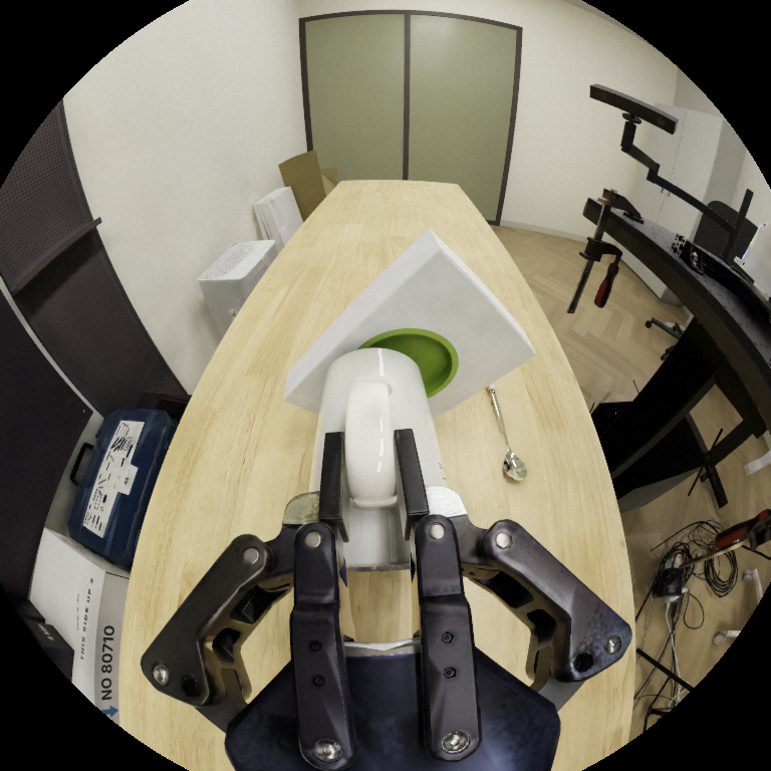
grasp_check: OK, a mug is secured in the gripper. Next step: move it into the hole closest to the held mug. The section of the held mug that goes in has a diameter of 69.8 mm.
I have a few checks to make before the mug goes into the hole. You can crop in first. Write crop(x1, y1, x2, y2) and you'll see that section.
crop(210, 240, 580, 610)
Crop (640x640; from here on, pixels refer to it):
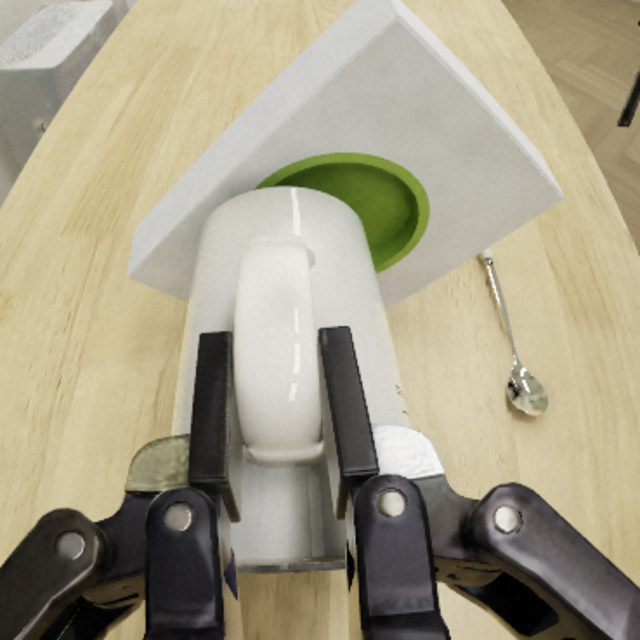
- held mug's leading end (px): [282, 241]
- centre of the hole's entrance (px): [335, 227]
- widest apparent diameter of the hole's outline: 171 px
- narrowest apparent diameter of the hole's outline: 114 px
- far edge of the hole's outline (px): [337, 278]
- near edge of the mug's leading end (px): [272, 184]
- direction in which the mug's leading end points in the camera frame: [-0.06, -0.80, 0.60]
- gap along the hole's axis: 2.2 mm
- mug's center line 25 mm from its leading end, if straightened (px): [285, 290]
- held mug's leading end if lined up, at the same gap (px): [335, 231]
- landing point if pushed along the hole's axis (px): [282, 237]

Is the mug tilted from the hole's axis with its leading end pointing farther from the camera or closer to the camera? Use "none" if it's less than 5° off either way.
none

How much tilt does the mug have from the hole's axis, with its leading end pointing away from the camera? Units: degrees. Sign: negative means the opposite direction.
-2

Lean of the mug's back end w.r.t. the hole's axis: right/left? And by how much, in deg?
1° left

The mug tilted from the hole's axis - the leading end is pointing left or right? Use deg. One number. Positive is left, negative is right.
-1

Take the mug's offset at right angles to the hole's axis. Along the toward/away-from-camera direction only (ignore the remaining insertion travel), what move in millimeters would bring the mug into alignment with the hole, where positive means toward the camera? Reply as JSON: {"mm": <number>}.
{"mm": 2.3}
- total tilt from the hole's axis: 3°
